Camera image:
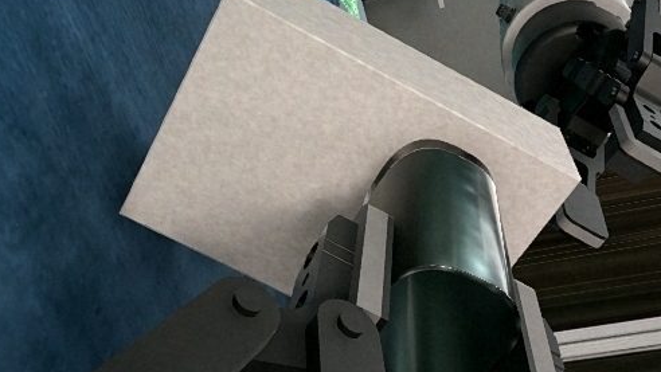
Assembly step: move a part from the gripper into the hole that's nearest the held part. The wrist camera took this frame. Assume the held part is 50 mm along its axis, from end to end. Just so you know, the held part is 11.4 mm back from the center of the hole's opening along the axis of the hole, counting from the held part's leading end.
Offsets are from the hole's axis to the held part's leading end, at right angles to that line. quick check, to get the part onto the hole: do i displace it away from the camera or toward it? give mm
away from the camera, 4.7 mm

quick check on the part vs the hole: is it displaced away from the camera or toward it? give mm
toward the camera, 4.7 mm

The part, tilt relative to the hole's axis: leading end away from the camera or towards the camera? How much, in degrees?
Towards, 2°

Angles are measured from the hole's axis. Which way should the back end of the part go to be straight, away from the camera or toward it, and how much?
Toward the camera, 2 degrees.

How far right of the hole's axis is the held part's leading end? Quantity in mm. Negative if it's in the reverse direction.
0.3

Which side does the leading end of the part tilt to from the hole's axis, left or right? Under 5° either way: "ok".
ok

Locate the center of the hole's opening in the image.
(426, 201)

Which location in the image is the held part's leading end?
(428, 208)

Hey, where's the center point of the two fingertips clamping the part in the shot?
(427, 290)

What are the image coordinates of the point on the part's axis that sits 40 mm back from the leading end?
(430, 309)

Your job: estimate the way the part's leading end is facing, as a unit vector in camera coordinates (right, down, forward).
[0.09, -0.42, 0.90]

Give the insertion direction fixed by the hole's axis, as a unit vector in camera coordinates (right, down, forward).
[0.08, -0.40, 0.91]

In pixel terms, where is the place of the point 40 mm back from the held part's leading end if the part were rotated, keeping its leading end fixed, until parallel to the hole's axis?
(431, 305)

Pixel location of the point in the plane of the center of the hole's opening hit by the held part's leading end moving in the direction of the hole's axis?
(427, 187)
